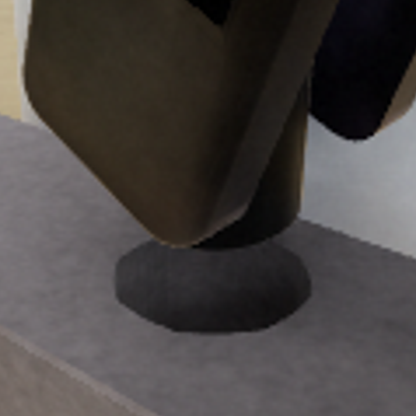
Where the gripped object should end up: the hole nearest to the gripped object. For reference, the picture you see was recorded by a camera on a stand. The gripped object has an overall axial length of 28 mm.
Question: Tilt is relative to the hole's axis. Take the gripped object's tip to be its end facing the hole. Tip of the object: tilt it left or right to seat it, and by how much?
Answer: Left by 3.9°
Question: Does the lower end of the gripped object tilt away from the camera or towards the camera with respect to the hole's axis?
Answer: Away
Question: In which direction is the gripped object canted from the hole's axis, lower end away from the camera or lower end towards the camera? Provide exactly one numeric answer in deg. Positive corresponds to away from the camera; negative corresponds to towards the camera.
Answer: 5.7
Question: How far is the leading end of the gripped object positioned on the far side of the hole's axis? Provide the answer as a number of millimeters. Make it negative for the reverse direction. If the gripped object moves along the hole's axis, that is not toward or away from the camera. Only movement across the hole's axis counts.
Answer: 5
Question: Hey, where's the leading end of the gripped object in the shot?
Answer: (219, 204)
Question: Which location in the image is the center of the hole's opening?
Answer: (211, 276)
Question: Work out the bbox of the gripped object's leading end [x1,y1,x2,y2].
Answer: [137, 163, 302, 253]
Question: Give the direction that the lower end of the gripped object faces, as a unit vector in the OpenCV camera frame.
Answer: [0.08, 0.88, 0.47]
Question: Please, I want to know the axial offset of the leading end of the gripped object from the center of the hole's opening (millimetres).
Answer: 5 mm
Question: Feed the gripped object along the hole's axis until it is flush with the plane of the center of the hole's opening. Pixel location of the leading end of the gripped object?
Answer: (218, 251)
